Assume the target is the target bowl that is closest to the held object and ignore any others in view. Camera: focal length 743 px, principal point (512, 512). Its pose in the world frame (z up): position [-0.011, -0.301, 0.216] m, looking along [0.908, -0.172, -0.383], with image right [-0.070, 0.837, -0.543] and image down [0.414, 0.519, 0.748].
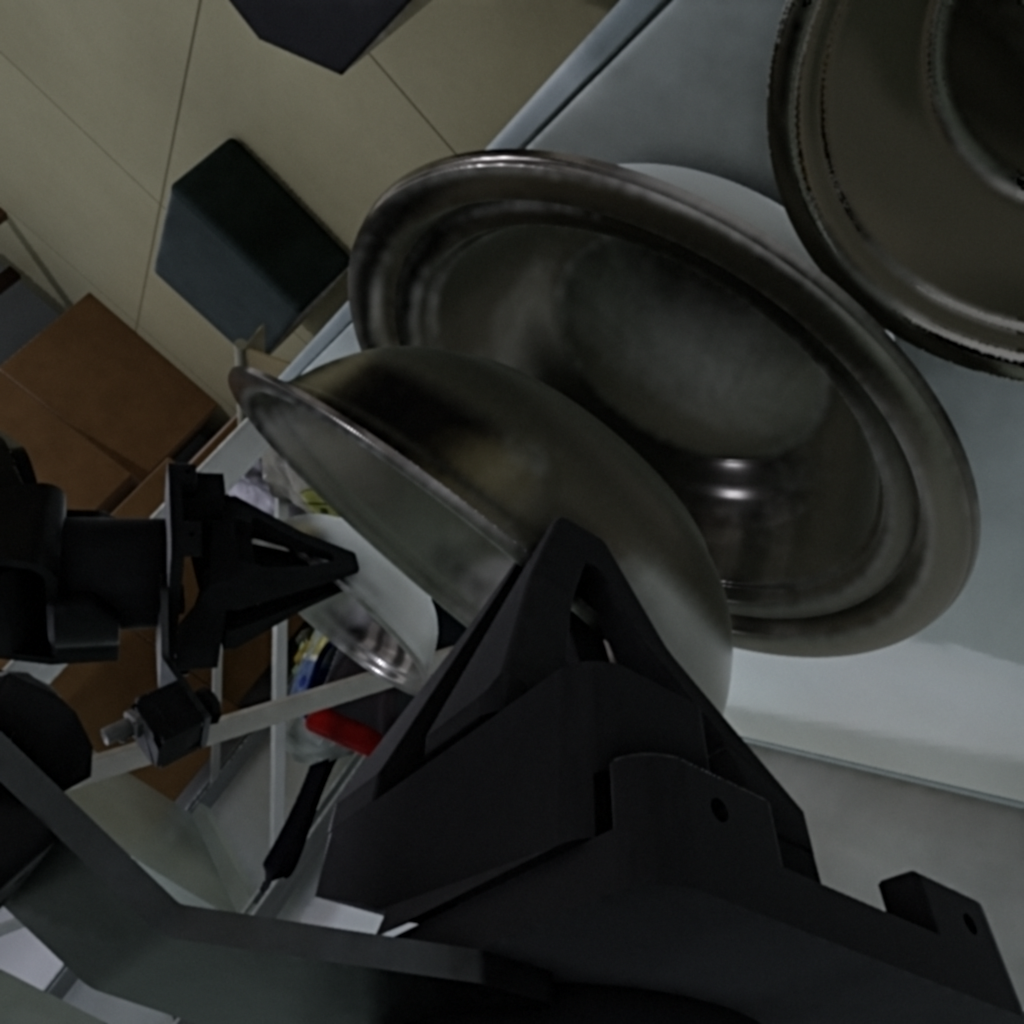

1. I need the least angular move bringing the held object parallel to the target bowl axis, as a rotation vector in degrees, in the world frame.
[-5, -8, 0]
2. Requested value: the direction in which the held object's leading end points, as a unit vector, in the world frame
[-0.14, 0.09, -0.99]
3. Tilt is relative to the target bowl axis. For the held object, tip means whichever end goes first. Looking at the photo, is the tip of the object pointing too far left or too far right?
It's pointing too far right.
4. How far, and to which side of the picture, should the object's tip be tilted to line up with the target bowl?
4.0° to the left
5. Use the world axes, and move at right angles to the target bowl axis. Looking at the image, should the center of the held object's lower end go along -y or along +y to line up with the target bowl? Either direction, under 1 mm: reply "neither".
+y
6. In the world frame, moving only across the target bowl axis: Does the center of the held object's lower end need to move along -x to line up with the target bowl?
No
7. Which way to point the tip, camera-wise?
Away from the camera.
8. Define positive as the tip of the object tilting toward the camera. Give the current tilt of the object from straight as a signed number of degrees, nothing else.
8.4
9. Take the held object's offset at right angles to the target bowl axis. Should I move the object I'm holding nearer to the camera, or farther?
I should move it farther.
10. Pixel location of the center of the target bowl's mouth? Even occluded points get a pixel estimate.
(609, 465)
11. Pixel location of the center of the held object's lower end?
(565, 476)
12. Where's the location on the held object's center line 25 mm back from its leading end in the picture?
(524, 526)
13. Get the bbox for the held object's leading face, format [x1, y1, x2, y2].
[436, 350, 713, 584]
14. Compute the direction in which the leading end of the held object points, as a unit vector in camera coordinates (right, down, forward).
[0.62, -0.75, 0.24]
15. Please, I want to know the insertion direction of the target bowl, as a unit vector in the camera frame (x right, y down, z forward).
[0.54, -0.75, 0.38]
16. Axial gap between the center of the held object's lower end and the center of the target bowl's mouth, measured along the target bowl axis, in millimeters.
16.9 mm
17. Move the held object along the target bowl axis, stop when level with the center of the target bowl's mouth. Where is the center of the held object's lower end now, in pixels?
(588, 444)
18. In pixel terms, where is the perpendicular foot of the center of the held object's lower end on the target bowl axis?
(587, 497)
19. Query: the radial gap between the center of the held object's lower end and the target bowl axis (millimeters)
11.8 mm
